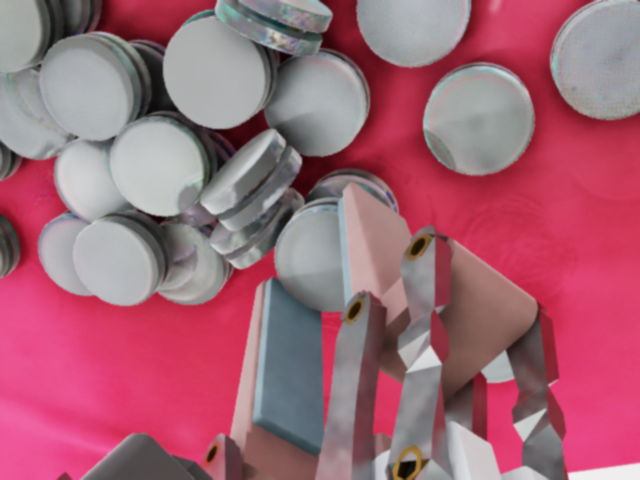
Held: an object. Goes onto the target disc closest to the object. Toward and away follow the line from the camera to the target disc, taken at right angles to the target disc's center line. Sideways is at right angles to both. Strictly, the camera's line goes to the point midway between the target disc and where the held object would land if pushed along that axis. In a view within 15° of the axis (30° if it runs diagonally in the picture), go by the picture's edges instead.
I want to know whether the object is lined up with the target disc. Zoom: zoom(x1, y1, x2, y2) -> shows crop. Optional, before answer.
zoom(260, 140, 440, 320)
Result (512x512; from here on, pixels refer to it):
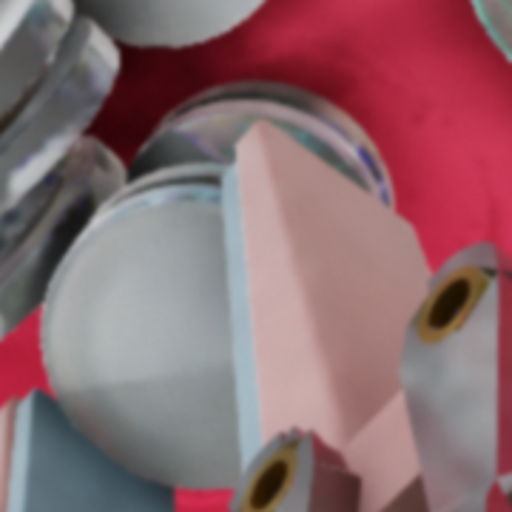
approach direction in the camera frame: [0.22, -0.39, 0.90]
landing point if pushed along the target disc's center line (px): (244, 244)
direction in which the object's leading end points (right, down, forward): [0.18, -0.35, 0.92]
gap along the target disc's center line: 18.4 mm
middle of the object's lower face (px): (213, 305)
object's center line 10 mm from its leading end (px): (198, 339)
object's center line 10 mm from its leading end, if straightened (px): (195, 343)

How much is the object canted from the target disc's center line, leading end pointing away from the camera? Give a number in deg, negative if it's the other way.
3

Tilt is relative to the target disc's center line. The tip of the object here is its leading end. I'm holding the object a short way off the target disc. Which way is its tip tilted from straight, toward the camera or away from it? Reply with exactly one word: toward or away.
away
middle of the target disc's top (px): (243, 245)
